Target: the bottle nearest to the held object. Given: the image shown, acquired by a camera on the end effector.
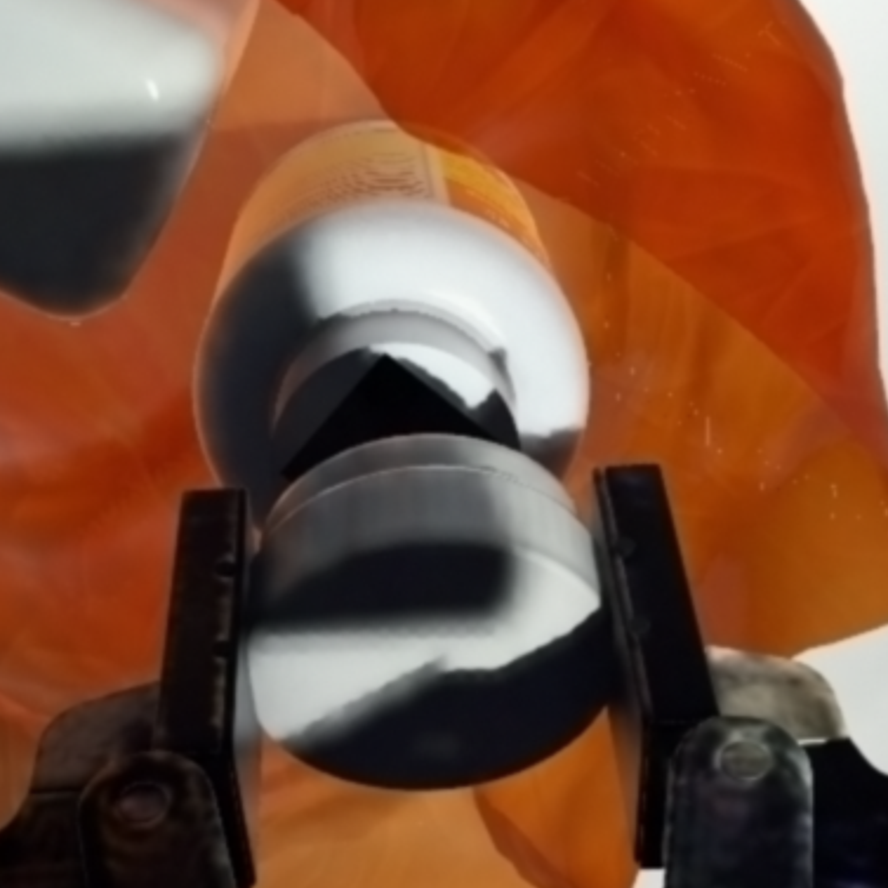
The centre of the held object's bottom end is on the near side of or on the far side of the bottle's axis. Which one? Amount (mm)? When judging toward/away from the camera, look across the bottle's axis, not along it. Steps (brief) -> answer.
Leading end at [423, 557], bottle at [395, 462]
Gap along the axis ≈ 28.0 mm
Pushed straight on, it lands at [414, 463]
Its miss has a component of 1.9 px to the far side
Scale that way ≈ 7.36 px/mm
Offset = 1.9 / 7.36 = 0.3 mm
So: far side, 0.3 mm
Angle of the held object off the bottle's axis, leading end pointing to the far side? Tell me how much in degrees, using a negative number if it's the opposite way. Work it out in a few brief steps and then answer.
Leading end at [423, 557]
10 mm back along its center line: [428, 625]
If it were straight, that would be at [426, 597]
The difference has a component of 30.5 px to the far side
At about 8.58 px/mm, that's 30.5 / 8.58 = 3.6 mm
Its back end leans asin(3.6 / 10) = 21° that way, so its leading end points to the near side
So: -21
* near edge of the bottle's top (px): [386, 341]
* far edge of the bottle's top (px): [404, 578]
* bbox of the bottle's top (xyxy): [269, 341, 521, 577]
